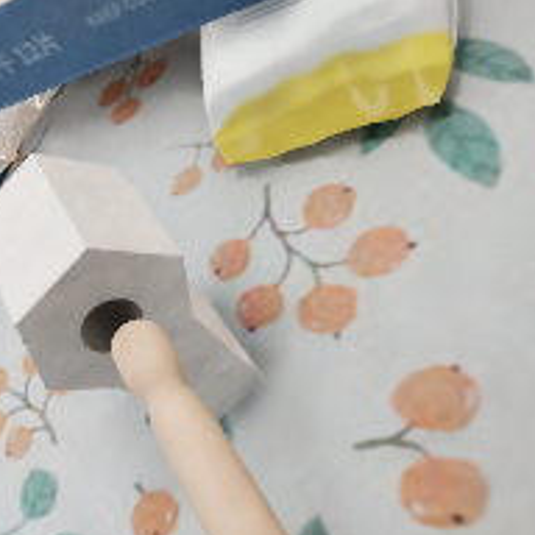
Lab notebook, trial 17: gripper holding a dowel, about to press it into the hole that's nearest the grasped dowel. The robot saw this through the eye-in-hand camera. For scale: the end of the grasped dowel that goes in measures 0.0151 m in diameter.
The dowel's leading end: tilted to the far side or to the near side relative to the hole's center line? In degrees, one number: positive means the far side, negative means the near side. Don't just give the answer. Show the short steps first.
Leading end at [128, 326]
50 mm back along its center line: [221, 491]
If it were straight, that would be at [212, 471]
The difference has a component of 29.2 px to the far side
At about 2.22 px/mm, that's 29.2 / 2.22 = 13.2 mm
Its back end leans asin(13.2 / 50) = 15° that way, so its leading end points to the near side
So: -15
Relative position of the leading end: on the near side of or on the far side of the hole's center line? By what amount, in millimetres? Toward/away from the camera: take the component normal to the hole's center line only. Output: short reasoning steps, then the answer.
Leading end at [128, 326], hole at [112, 326]
Gap along the axis ≈ 10.6 mm
Pushed straight in, it lands at [114, 302]
Its miss has a component of 20.4 px to the near side
Scale that way ≈ 2.71 px/mm
Offset = 20.4 / 2.71 = 7.5 mm
So: 7.5 mm to the near side
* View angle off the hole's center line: 44°
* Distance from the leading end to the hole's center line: 8.4 mm
